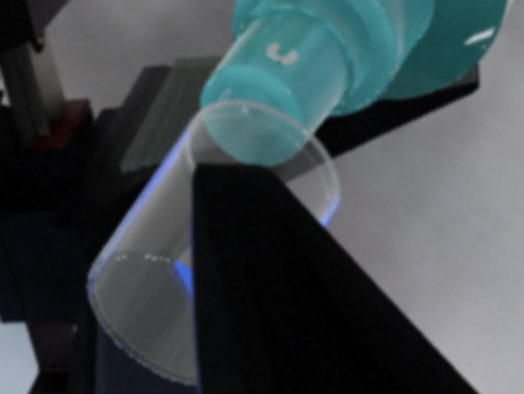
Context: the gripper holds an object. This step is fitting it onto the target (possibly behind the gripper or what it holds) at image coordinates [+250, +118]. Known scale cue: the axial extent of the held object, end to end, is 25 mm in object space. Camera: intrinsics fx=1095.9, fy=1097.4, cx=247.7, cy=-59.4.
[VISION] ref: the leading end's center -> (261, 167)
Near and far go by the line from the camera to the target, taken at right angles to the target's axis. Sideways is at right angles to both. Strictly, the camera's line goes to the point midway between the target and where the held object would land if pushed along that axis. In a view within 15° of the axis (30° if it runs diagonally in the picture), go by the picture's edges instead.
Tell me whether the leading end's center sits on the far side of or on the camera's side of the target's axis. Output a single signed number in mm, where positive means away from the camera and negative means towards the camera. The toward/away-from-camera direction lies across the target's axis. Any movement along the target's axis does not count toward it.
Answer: +1.6
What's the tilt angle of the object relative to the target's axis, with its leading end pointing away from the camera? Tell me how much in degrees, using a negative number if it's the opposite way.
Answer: -8
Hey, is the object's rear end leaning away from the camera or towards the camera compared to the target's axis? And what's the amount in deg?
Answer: 8 deg away
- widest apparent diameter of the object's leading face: 170 px
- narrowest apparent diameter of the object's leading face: 112 px
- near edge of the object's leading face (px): (296, 120)
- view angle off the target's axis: 39 deg
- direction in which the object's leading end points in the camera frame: [0.41, -0.49, 0.77]
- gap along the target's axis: 4.4 mm
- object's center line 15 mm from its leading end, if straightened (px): (210, 241)
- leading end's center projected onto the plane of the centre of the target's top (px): (274, 148)
